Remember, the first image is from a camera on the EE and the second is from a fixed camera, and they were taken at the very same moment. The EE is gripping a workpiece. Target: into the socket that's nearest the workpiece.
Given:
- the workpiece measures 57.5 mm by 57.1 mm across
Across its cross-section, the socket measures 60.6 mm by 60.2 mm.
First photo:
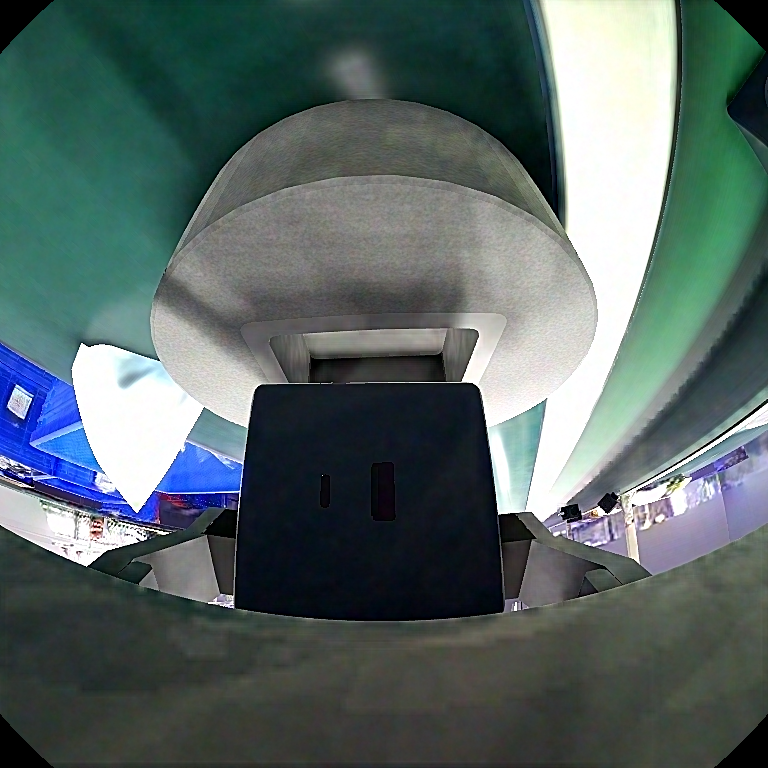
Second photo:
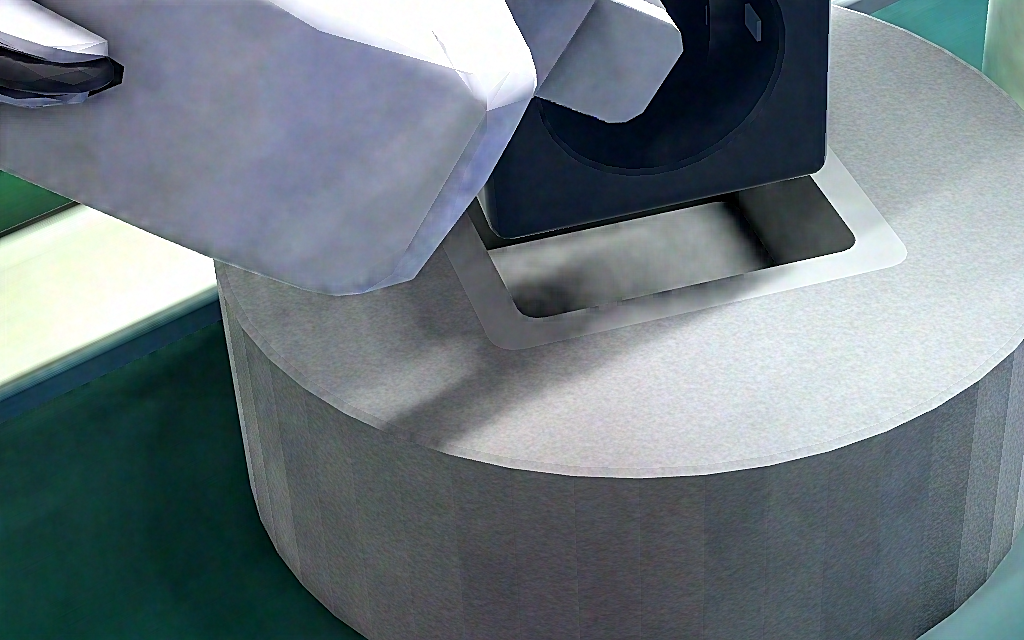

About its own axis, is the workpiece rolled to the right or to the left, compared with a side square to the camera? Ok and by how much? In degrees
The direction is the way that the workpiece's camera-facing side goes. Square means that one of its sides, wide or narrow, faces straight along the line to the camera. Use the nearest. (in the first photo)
0.8 deg left
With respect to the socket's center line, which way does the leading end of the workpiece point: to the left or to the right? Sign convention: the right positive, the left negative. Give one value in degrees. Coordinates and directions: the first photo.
0.9
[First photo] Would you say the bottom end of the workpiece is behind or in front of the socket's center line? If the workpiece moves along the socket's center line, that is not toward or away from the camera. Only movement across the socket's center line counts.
In front
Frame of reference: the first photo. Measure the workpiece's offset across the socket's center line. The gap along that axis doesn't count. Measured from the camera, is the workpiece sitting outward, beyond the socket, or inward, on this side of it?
Inward
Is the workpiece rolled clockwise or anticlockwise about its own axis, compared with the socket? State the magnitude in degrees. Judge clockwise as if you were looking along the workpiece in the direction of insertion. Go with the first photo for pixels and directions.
2.0 deg clockwise
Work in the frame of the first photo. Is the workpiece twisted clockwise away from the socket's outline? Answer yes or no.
Yes
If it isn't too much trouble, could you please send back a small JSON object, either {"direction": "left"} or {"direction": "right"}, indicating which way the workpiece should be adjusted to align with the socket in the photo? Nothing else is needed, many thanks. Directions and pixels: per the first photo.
{"direction": "right"}
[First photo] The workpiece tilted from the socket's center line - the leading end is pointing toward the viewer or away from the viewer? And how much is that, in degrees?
1.6 deg away
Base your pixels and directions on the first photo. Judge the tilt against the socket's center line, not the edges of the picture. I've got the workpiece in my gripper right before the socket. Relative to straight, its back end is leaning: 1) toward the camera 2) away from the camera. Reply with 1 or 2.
1
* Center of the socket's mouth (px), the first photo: [376, 382]
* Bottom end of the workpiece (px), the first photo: [368, 422]
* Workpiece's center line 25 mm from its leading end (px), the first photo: [368, 501]
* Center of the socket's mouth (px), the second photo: [636, 187]
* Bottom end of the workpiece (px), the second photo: [615, 124]
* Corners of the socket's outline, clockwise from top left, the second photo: [428, 133], [734, 72], [863, 247], [521, 322]
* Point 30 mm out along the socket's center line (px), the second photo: [633, 41]
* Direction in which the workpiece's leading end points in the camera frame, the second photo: [0.07, 0.77, 0.63]
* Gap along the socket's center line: 16.1 mm
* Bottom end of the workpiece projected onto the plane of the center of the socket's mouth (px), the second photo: [617, 201]
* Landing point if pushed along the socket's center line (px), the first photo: [367, 376]
